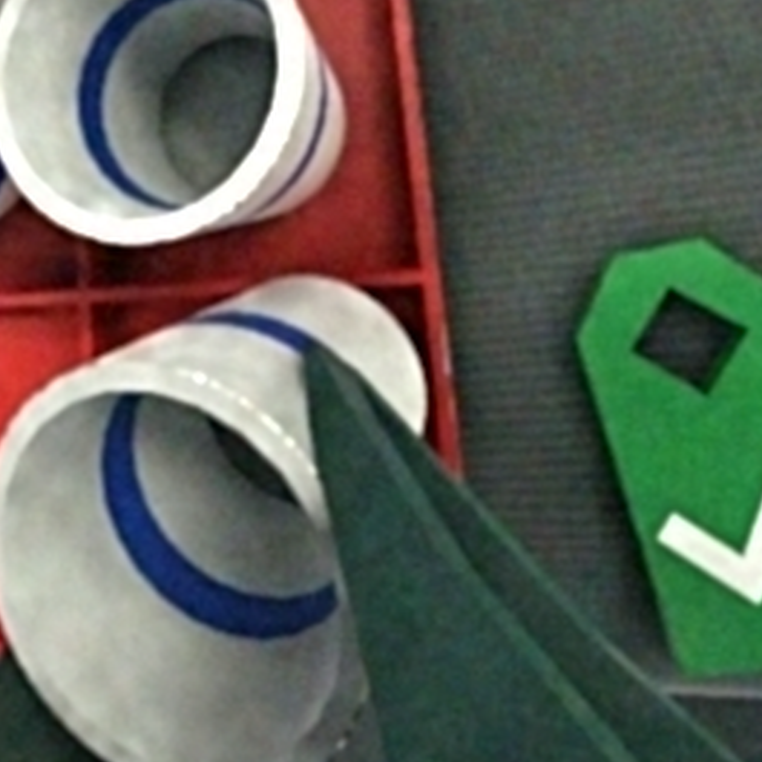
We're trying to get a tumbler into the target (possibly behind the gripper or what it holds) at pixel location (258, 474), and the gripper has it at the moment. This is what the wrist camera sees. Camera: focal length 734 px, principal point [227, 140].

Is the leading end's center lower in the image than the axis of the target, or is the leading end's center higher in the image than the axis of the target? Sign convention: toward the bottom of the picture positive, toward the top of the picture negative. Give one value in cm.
-2.04

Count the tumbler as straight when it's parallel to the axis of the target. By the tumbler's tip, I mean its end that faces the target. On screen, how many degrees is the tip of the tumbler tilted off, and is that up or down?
8°, up

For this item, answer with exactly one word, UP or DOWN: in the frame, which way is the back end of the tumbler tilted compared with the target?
DOWN
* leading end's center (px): [313, 384]
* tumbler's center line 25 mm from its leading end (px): [271, 436]
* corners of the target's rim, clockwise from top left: [88, 301], [423, 283], [467, 688], [106, 652]
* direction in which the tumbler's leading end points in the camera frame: [0.39, -0.04, 0.92]
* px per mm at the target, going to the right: 4.6
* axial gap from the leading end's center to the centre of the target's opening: 0.55 cm
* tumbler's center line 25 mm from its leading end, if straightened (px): [285, 416]
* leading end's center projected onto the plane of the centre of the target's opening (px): [318, 379]
